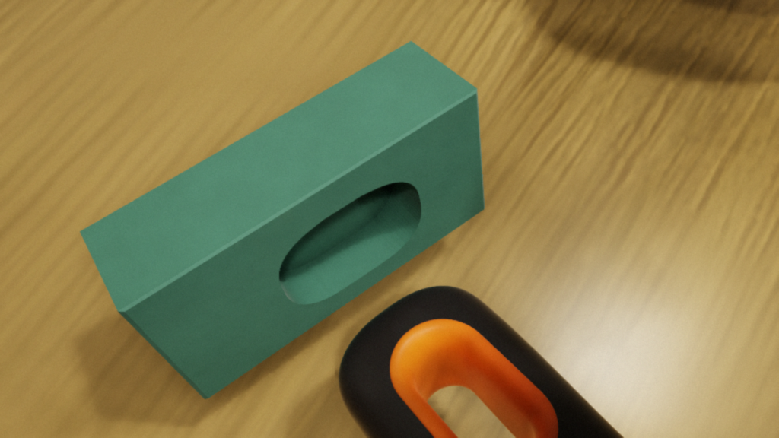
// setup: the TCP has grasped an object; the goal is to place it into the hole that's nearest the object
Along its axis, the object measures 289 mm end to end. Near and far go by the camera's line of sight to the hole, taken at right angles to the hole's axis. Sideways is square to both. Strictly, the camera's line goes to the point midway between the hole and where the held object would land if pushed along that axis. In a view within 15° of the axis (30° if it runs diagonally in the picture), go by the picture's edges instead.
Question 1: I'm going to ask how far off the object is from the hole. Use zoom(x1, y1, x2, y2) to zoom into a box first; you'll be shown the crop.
zoom(240, 128, 550, 438)
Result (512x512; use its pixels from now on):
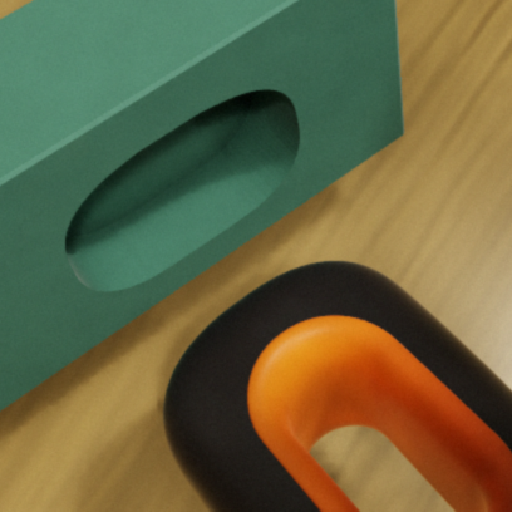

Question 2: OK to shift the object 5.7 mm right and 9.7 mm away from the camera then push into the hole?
No. That move goes the wrong way. Move the object 5.7 mm right and 9.7 mm toward the camera. Then slide it straight in.
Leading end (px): (246, 323)
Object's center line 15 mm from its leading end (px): (314, 401)
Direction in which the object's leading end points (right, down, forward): [-0.58, -0.57, 0.59]
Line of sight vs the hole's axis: 54 deg
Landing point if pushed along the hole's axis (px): (183, 247)
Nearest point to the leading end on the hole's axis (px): (255, 268)
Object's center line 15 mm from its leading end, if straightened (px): (313, 403)
